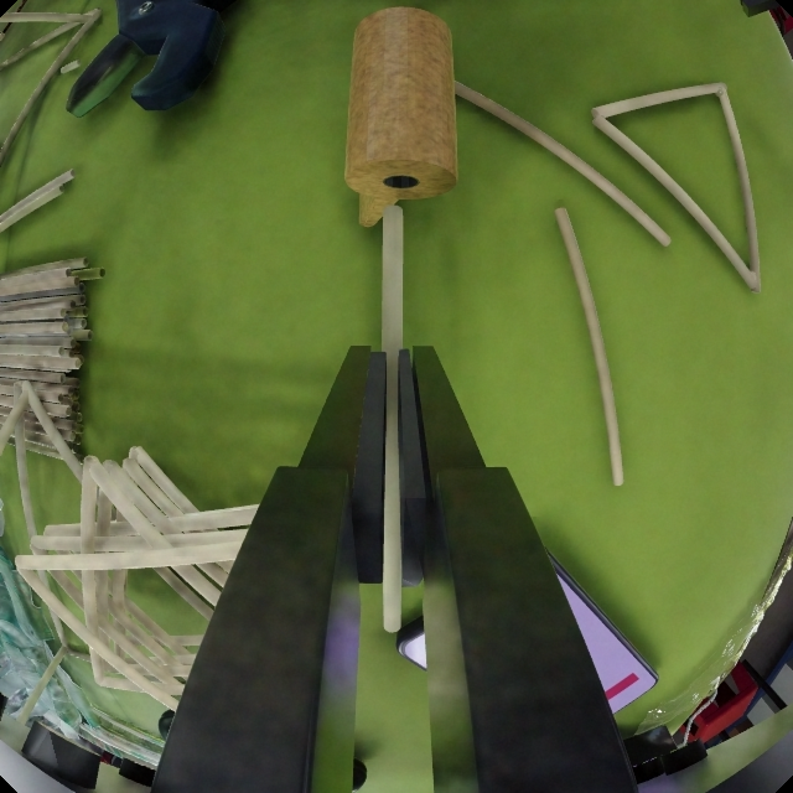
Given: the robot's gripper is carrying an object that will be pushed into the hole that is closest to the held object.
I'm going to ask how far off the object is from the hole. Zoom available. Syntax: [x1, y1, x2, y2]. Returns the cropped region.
[280, 150, 500, 370]
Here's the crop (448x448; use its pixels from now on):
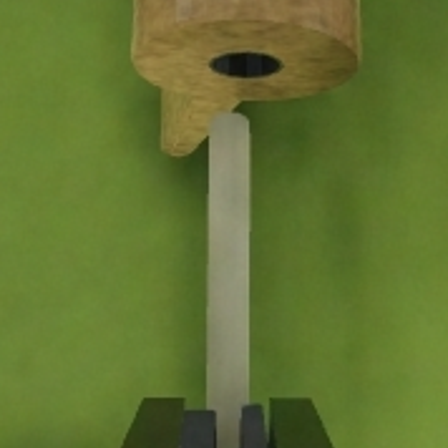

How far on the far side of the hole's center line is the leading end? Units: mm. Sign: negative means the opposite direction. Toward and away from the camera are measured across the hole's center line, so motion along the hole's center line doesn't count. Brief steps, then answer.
Leading end at (229, 117), hole at (246, 65)
Gap along the axis ≈ 4.9 mm
Pushed straight in, it lands at (230, 76)
Its miss has a component of 11.3 px further from the camera
Scale that way ≈ 3.33 px/mm
Offset = 11.3 / 3.33 = 3.4 mm
Answer: 3.4

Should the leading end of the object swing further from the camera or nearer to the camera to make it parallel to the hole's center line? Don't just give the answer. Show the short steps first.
If it were straight, the object would be seen about 72° from end-on
It's seen about 66° from end-on
Its tail end leans 72 - 66 = 6° nearer to the camera, so its leading end points further from the camera
Answer: nearer
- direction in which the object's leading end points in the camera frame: [0.00, -1.00, -0.09]
